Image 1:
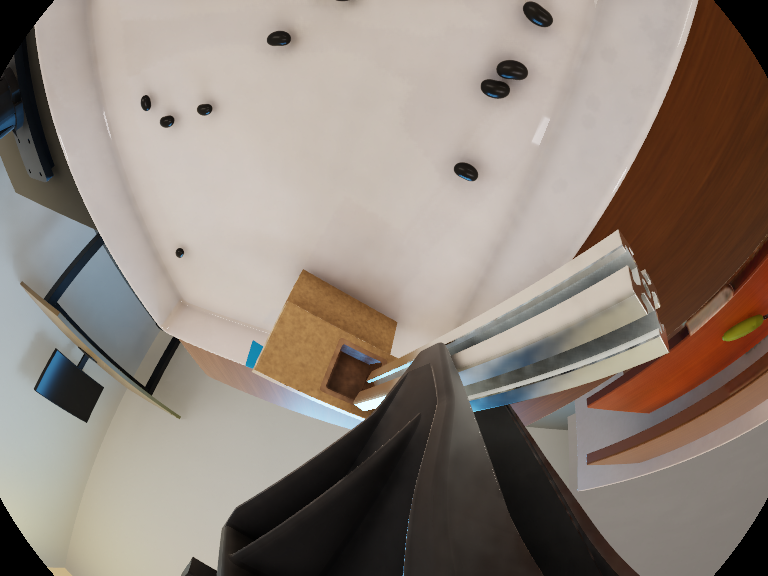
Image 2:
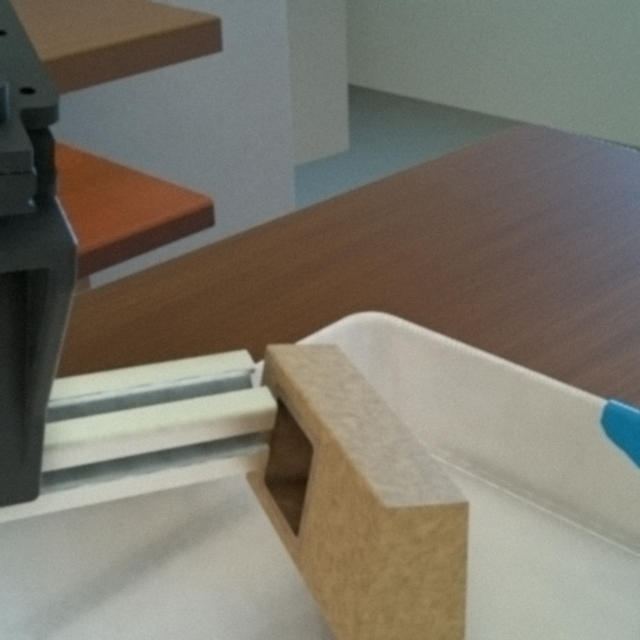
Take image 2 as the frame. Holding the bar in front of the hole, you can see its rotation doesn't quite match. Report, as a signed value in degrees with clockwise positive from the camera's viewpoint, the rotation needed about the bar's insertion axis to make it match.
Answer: -13 degrees

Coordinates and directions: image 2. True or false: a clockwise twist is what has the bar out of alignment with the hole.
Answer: True

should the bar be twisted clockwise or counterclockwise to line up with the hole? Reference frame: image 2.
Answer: counterclockwise

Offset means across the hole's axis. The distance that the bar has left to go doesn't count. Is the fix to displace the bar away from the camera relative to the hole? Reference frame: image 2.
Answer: No

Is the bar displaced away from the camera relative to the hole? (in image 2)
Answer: Yes

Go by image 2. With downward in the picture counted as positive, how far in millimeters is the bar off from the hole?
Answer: -12.9 mm

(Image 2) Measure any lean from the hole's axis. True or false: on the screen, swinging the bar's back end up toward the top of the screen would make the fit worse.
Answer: False

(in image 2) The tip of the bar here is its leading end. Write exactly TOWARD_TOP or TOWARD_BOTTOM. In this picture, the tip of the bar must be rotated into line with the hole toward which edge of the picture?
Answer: TOWARD_BOTTOM
